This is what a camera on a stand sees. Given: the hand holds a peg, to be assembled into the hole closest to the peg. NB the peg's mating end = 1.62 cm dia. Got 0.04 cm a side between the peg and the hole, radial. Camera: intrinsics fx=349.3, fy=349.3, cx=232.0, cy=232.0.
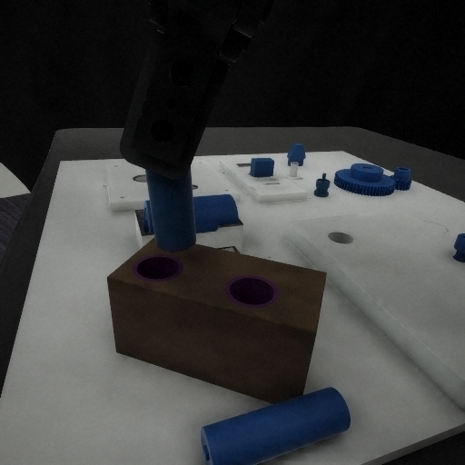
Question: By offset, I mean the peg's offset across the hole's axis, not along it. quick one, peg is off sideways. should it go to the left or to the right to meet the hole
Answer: to the left

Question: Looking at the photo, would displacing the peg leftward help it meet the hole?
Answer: Yes

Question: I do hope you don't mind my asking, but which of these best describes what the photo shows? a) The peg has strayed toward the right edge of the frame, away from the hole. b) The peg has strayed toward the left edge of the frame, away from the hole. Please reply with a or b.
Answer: a

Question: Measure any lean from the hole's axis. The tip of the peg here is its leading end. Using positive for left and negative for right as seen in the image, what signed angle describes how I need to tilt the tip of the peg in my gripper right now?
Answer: 4°
